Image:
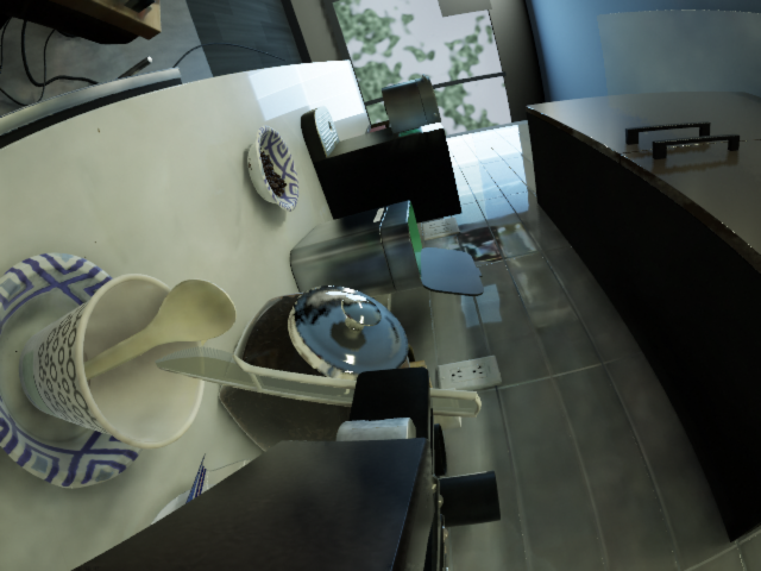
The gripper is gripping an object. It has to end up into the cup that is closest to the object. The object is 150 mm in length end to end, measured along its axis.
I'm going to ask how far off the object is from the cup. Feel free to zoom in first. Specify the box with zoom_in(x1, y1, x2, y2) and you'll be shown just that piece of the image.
zoom_in(30, 210, 300, 480)
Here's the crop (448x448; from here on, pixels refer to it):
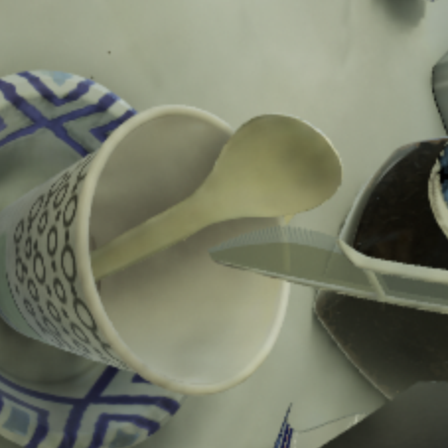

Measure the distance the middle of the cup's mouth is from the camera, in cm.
19.7 cm

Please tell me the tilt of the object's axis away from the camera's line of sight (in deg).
35.9

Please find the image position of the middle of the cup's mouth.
[200, 249]

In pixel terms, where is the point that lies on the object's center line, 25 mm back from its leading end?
[259, 266]

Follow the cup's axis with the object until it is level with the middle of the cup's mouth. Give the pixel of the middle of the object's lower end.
[202, 255]

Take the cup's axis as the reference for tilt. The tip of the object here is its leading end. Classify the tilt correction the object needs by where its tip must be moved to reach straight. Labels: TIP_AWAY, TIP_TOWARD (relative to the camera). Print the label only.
TIP_TOWARD

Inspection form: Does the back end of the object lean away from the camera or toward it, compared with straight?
The back end leans 8.3° toward the camera.

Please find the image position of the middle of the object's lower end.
[209, 254]
